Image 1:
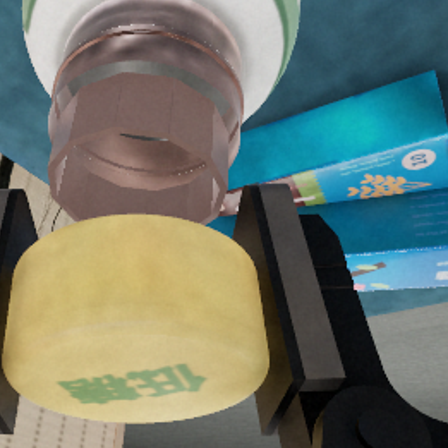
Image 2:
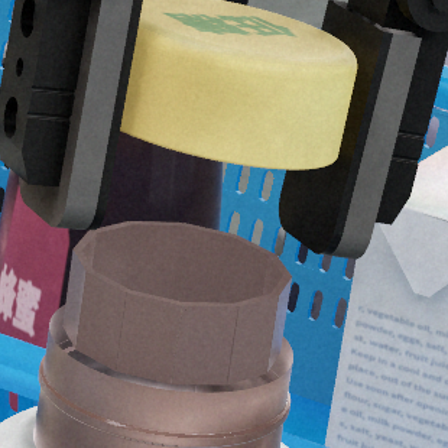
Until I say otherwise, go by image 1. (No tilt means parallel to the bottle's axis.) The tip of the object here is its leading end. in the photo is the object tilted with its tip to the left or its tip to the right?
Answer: left

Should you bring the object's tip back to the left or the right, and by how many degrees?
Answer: The right, 6°

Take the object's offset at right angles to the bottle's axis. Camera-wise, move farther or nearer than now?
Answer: Farther

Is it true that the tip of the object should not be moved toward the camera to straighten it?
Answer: No

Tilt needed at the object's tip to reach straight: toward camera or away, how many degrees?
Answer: Toward, 5°

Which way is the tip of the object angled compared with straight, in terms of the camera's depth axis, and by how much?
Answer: Away from the camera, 5°

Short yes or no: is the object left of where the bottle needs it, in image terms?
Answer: No
